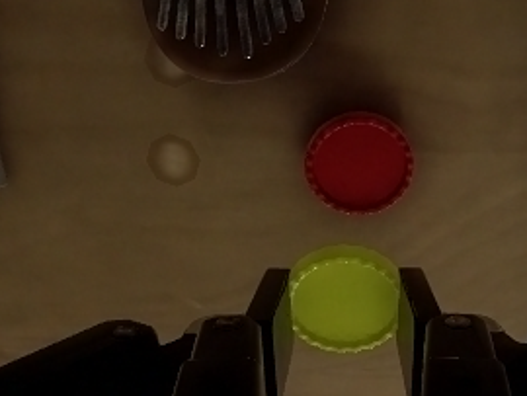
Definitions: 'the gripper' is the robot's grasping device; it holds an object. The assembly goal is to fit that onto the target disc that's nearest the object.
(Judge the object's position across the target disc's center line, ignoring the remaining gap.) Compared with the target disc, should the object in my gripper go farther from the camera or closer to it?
It should go closer to the camera.
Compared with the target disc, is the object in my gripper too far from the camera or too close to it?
It's too far from the camera.
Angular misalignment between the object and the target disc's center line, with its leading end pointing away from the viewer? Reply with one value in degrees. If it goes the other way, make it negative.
-1.0
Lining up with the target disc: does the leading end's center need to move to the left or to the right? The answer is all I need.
right
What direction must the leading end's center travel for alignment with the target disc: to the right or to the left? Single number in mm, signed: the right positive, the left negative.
5
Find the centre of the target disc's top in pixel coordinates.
(359, 168)
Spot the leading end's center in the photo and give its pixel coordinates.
(344, 293)
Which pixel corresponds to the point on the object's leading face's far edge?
(346, 338)
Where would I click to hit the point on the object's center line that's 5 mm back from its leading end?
(344, 306)
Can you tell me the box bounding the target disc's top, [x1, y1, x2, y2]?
[306, 117, 413, 215]
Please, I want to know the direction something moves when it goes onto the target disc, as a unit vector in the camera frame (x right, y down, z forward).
[-0.04, -0.45, 0.89]
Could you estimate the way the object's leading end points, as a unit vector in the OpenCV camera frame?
[-0.03, -0.46, 0.89]
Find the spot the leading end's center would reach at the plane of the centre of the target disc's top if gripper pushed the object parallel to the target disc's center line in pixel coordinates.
(345, 230)
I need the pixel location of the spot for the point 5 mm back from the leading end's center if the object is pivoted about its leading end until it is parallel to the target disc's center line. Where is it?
(344, 305)
